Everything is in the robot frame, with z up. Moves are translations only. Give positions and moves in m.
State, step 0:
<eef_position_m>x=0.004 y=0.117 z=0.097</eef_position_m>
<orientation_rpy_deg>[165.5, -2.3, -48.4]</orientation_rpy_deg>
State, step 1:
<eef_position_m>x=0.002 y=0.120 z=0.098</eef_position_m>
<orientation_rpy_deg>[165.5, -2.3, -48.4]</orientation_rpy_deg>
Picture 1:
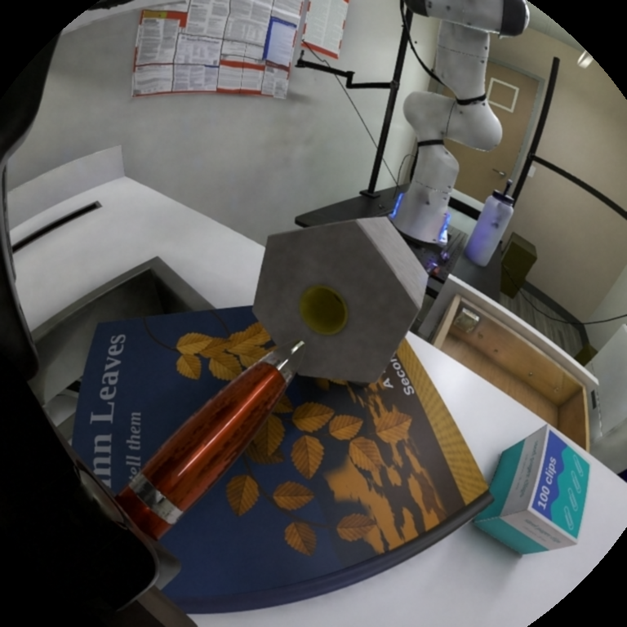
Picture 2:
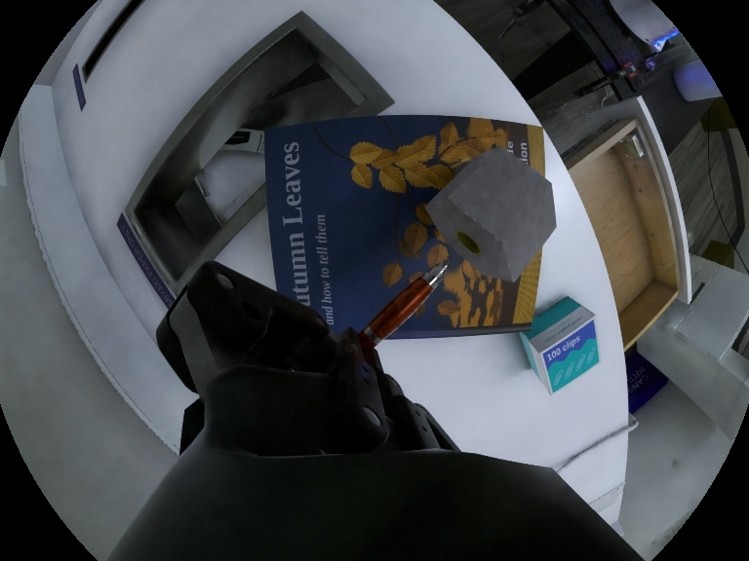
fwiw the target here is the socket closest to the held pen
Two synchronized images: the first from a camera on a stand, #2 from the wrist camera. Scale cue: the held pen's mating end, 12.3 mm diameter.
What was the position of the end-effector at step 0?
x=0.004 y=0.117 z=0.097
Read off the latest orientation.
[165.5, -2.3, -48.4]
